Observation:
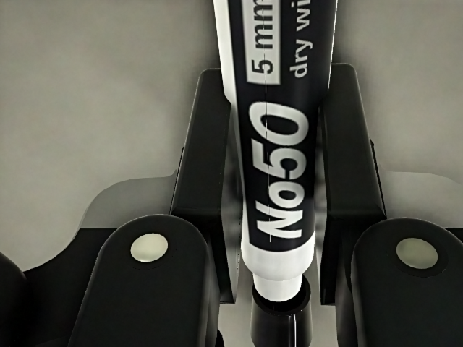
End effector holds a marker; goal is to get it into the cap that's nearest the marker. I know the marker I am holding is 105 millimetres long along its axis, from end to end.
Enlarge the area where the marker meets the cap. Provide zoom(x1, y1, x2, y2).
zoom(160, 127, 380, 347)
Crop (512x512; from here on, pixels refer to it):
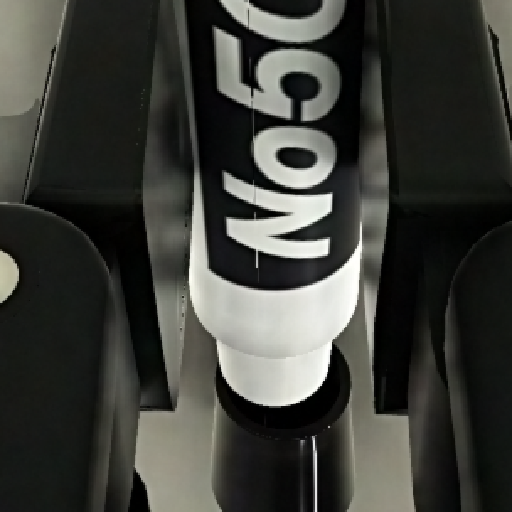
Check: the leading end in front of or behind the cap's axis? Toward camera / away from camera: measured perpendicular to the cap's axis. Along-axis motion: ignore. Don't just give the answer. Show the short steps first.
Leading end at (274,357), cap at (282,377)
Gap along the axis ≈ 6.3 mm
Pushed straight in, it lands at (274,388)
Its miss has a component of 11.7 px toward the viewer
Scale that way ≈ 7.66 px/mm
Offset = 11.7 / 7.66 = 1.5 mm
Final answer: In front
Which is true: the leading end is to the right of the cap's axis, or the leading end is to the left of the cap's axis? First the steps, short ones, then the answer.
Leading end at (274,357), cap at (282,377)
Gap along the axis ≈ 6.3 mm
Pushed straight in, it lands at (274,388)
Its miss has a component of 8.4 px to the left
Scale that way ≈ 8.79 px/mm
Offset = 8.4 / 8.79 = 1.0 mm
Final answer: Left
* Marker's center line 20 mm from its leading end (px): (272,240)
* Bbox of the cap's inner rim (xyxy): [225, 329, 340, 429]
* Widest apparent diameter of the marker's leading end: 111 px
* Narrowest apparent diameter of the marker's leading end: 94 px
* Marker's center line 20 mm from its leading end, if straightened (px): (273,240)
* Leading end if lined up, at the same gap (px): (282,346)
